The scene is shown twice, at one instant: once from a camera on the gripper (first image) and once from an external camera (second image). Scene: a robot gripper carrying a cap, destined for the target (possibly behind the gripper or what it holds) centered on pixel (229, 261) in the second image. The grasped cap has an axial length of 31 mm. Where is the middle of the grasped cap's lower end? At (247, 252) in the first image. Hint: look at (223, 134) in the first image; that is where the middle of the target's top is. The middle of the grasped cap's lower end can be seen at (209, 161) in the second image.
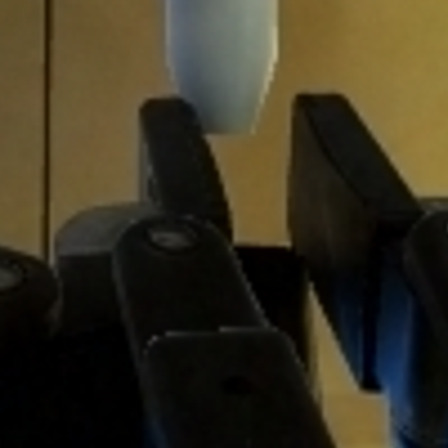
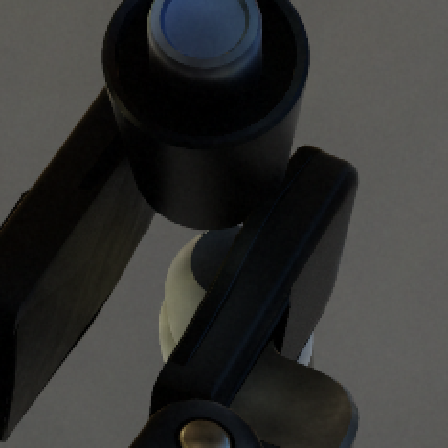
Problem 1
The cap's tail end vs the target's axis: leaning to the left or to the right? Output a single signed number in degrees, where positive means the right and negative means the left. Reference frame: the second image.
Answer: 2

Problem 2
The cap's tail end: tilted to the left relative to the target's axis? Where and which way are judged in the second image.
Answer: no

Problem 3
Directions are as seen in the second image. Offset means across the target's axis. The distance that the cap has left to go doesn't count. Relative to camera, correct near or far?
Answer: Near

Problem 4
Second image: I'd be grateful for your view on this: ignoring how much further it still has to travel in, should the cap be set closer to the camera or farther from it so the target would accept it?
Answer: closer

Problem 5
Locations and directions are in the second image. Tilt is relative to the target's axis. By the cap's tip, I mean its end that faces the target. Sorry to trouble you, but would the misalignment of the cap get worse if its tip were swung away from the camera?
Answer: No

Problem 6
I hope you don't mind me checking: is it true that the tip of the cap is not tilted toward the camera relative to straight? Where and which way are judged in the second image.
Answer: No
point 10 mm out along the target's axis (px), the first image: (224, 213)
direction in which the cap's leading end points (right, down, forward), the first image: [-0.01, -1.00, 0.07]
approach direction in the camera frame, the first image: [0.00, -0.99, 0.15]
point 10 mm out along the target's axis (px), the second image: (226, 231)
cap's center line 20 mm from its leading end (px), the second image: (206, 71)
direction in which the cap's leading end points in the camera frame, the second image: [-0.01, 0.34, 0.94]
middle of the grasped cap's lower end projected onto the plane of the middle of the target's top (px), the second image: (214, 211)
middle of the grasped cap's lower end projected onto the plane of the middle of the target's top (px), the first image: (245, 135)

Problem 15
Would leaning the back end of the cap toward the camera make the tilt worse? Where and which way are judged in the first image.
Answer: No

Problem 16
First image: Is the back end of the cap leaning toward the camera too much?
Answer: No
